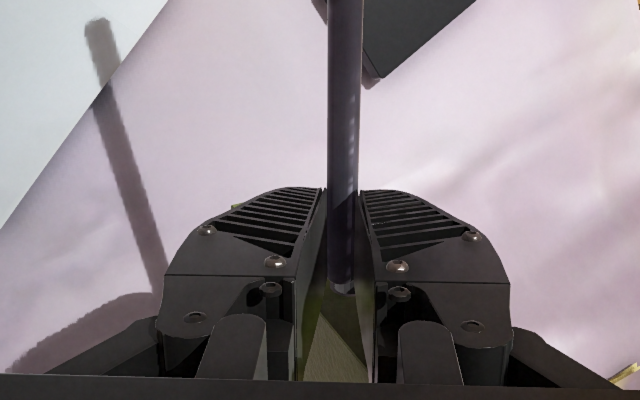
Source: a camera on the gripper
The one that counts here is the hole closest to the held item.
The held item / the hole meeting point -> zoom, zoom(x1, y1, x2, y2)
zoom(250, 180, 420, 350)
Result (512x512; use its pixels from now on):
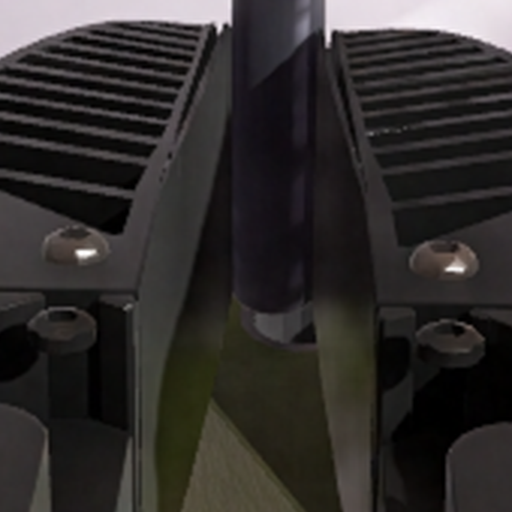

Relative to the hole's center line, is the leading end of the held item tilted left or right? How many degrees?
0°
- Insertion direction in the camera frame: [0.01, 0.89, 0.46]
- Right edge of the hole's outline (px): (348, 316)
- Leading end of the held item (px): (273, 295)
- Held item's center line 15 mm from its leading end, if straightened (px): (275, 153)
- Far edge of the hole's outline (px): (299, 287)
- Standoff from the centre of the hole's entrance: 5 mm
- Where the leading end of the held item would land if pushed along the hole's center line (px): (273, 339)
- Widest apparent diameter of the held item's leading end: 86 px
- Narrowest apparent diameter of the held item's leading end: 48 px

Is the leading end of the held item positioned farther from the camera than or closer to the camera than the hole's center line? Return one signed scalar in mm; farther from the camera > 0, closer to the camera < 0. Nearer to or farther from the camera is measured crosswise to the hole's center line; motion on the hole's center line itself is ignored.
-4

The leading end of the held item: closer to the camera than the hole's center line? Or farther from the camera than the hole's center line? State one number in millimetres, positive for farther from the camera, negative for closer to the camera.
-4

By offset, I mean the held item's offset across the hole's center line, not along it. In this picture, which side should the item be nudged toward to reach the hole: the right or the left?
It should be nudged toward the right.
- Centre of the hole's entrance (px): (299, 315)
